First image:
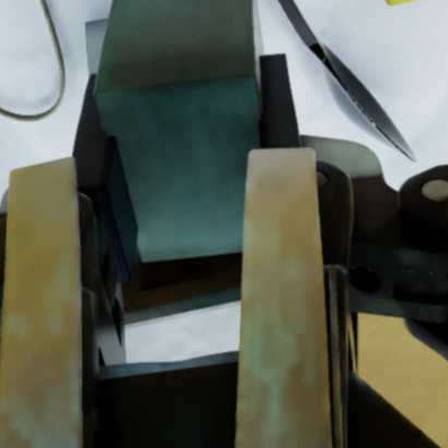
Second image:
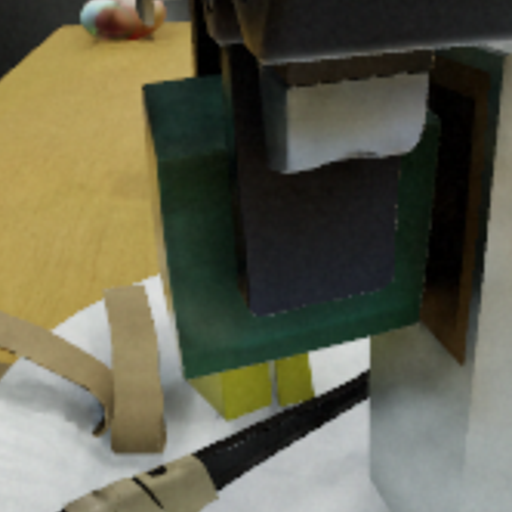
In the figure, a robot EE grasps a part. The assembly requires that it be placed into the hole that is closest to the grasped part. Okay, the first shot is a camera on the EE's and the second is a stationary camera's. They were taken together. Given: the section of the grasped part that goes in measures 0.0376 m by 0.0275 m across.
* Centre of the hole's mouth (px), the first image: (197, 210)
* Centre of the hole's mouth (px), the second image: (424, 193)
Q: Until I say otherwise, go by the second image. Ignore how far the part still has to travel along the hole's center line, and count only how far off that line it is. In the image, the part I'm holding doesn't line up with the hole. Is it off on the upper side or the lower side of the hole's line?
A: upper
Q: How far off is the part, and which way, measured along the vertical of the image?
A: 1.4 mm toward the top
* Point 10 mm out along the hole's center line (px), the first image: (191, 174)
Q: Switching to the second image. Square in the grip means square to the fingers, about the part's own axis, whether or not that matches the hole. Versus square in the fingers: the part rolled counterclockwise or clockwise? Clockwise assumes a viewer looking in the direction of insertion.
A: Clockwise
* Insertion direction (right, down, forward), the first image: [0.09, 0.78, 0.62]
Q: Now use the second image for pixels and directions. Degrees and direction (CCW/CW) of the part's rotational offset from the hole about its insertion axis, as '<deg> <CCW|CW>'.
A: 10 CW
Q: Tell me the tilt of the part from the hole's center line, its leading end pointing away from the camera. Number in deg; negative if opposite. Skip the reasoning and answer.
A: 0
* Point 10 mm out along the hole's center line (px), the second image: (367, 200)
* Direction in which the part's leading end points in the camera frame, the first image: [0.11, 0.81, 0.58]
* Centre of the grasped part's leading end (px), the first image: (212, 196)
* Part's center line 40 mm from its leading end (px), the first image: (179, 27)
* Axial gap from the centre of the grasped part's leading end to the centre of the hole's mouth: 3.1 mm
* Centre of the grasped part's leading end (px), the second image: (398, 187)
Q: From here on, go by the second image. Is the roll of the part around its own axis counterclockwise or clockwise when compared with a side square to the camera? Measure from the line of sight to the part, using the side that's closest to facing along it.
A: Clockwise
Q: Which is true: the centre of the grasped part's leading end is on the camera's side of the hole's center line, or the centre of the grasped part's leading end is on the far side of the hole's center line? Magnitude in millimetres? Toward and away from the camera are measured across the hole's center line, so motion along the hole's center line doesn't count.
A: Far side, 3.1 mm
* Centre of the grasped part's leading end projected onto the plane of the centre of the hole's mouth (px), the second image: (415, 185)
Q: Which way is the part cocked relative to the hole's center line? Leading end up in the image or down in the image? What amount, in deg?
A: Up, 3°
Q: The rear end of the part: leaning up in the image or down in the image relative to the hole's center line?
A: Down
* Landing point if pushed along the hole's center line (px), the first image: (214, 207)
